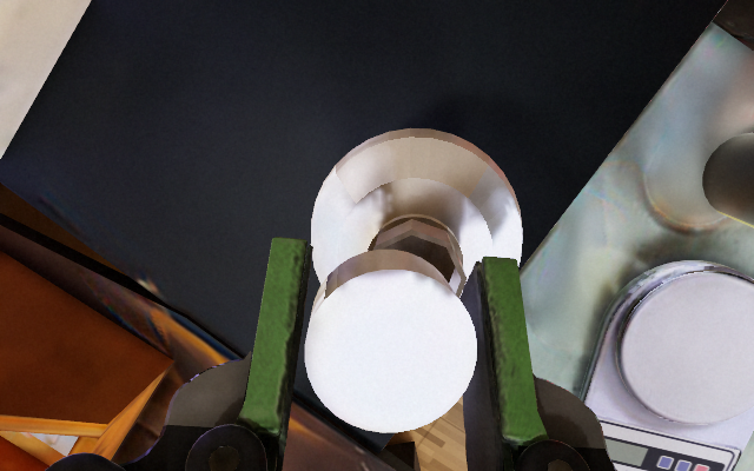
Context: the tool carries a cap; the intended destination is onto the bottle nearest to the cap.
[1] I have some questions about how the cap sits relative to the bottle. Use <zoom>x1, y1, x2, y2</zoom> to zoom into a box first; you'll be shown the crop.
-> <zoom>250, 170, 490, 410</zoom>
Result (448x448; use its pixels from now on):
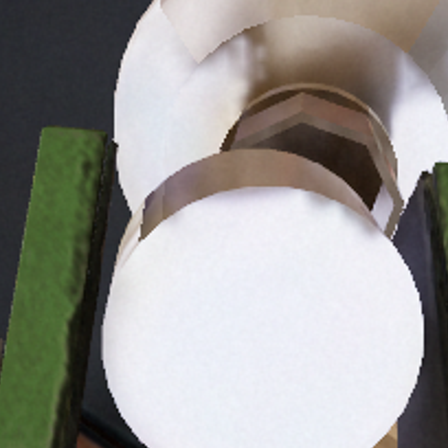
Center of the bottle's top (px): (304, 208)
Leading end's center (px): (252, 282)
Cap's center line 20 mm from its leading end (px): (265, 349)
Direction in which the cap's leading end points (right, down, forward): [-0.05, -0.18, 0.98]
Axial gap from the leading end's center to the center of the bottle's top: 22.1 mm
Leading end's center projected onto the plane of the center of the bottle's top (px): (260, 228)
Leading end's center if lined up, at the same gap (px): (304, 259)
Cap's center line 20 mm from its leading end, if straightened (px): (241, 350)
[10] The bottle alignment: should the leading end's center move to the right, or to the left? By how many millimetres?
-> Right, 6.0 mm
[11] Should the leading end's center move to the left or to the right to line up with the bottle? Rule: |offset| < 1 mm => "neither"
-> Right
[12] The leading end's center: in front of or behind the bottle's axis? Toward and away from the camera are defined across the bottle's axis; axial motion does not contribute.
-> Behind
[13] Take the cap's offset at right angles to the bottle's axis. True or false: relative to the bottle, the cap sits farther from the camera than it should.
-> True
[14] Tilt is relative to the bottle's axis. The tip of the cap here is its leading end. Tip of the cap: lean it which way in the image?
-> Right
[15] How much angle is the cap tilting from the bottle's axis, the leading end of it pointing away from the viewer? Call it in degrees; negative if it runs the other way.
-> 1
